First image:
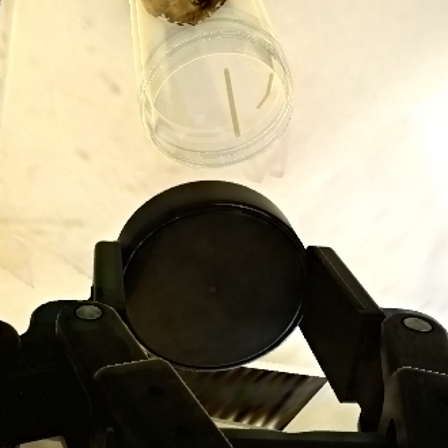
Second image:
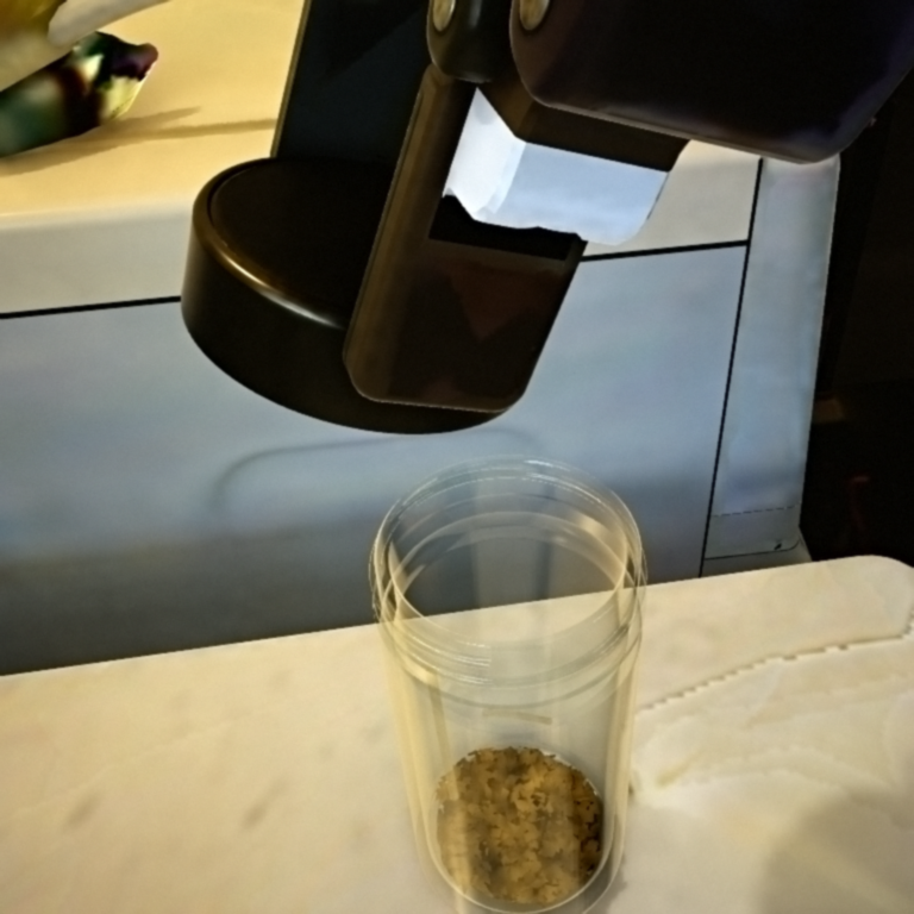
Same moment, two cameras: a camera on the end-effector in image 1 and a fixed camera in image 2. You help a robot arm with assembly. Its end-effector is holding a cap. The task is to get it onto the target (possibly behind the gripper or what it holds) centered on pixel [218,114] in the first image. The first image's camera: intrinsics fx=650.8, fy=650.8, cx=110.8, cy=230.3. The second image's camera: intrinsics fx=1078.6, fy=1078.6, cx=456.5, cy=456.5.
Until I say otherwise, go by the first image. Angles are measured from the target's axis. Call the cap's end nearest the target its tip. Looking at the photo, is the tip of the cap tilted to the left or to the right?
To the left.

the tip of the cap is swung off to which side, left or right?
left

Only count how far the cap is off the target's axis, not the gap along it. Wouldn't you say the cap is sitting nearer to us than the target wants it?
No

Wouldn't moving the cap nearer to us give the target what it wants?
Yes

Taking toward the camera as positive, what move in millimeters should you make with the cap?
16.5 mm

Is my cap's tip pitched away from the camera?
Yes.

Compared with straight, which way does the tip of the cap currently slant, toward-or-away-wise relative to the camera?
Away from the camera

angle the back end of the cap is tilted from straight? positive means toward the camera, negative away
+18.0°

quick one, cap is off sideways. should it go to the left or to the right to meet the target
to the right
